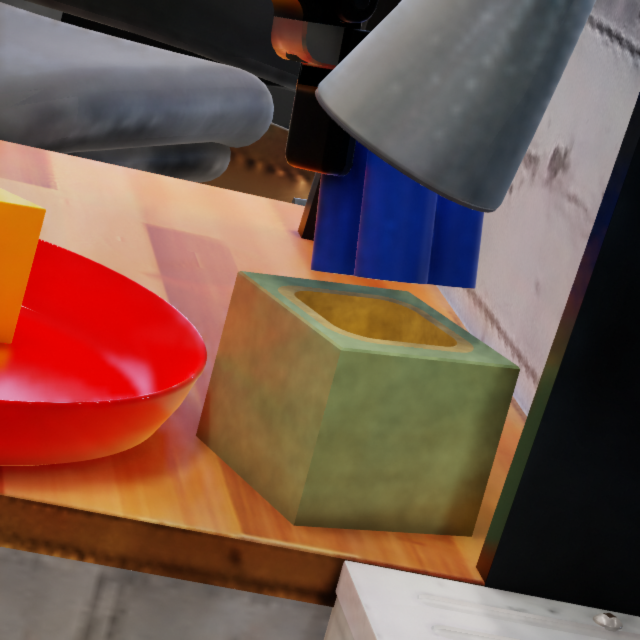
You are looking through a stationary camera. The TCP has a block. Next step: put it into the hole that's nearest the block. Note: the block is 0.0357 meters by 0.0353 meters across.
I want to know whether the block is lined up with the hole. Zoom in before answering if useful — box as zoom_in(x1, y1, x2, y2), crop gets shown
zoom_in(250, 130, 530, 410)
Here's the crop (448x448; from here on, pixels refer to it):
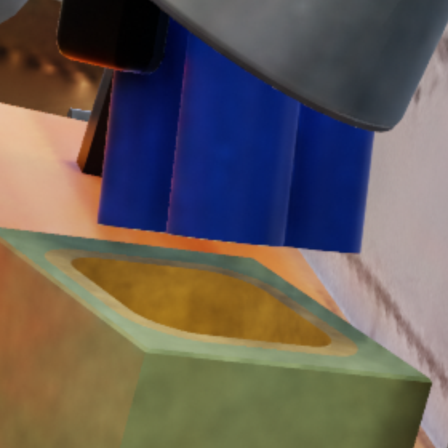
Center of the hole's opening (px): [201, 301]
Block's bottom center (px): [228, 239]
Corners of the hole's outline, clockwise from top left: [52, 252], [241, 274], [351, 350], [156, 329]
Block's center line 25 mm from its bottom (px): [245, 85]
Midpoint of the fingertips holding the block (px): [204, 83]
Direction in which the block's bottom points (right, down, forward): [-0.11, 0.99, 0.04]
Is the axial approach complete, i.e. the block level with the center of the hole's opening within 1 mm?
No
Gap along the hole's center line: 11.6 mm
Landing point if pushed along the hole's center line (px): [210, 306]
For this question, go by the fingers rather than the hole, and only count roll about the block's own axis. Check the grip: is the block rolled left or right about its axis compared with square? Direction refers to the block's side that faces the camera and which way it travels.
Right
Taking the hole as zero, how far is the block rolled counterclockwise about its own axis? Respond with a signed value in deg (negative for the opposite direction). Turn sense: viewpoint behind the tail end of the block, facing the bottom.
10
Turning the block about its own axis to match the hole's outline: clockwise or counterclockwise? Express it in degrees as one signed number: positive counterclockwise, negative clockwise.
-10
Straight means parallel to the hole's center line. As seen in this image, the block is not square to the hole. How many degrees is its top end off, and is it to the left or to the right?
9 degrees, to the left
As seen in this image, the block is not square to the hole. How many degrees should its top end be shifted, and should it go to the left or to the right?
9 degrees, to the right
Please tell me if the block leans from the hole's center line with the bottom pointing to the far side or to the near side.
Near side
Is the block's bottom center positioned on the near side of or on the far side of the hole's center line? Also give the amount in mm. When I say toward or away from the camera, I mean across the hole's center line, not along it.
Near side, 1.6 mm
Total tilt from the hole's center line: 14 degrees
